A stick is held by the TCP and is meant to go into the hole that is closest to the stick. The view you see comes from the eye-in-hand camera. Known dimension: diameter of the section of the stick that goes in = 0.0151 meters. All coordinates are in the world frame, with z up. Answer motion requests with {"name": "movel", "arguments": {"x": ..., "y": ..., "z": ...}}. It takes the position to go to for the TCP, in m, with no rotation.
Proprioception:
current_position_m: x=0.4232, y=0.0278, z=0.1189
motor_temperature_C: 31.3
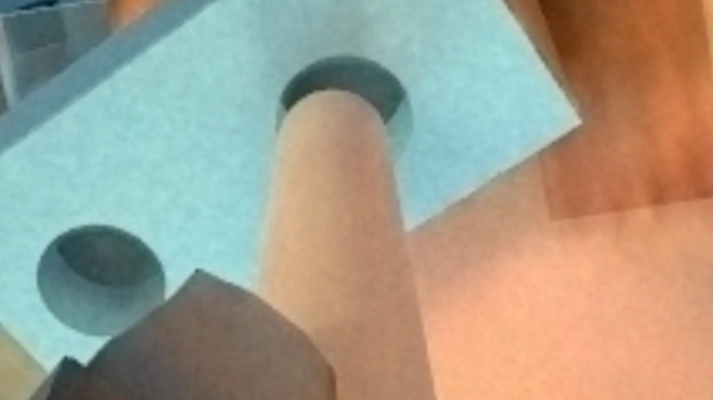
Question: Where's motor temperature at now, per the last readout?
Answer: 31.3 C
